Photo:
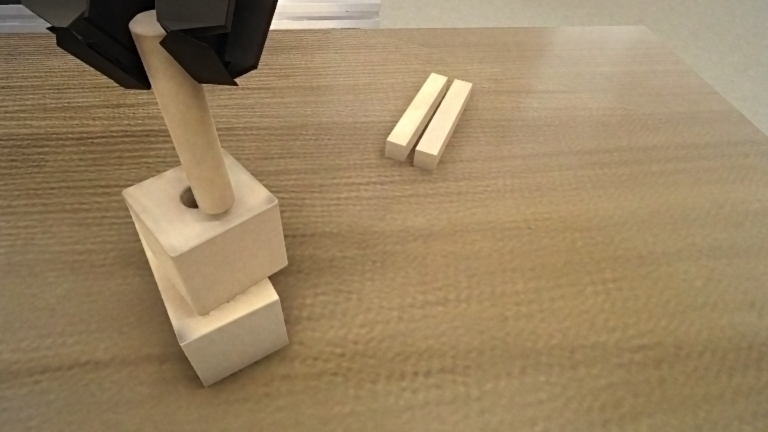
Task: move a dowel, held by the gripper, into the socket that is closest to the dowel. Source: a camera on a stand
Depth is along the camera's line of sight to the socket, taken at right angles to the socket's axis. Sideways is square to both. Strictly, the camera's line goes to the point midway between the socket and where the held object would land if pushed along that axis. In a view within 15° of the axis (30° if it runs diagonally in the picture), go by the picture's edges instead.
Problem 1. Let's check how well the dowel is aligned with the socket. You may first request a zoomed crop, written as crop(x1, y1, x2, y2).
crop(60, 50, 290, 280)
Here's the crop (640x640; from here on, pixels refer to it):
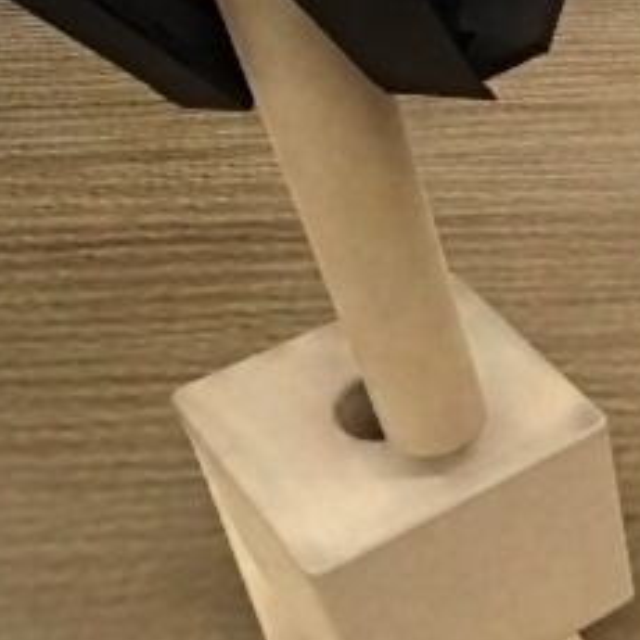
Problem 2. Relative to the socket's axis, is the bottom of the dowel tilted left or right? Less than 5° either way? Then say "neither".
neither
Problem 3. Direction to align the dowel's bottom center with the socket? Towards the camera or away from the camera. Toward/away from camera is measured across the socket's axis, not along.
away
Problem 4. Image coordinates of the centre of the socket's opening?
[386, 402]
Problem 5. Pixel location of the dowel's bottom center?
[437, 422]
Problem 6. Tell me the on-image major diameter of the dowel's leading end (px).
106 px
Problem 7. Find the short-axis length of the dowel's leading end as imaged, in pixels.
71 px
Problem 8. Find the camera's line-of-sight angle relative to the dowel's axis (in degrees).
45°
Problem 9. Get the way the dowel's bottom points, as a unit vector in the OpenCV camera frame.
[-0.05, 0.66, 0.75]
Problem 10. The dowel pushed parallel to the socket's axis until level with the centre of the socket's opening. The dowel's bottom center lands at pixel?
[442, 438]
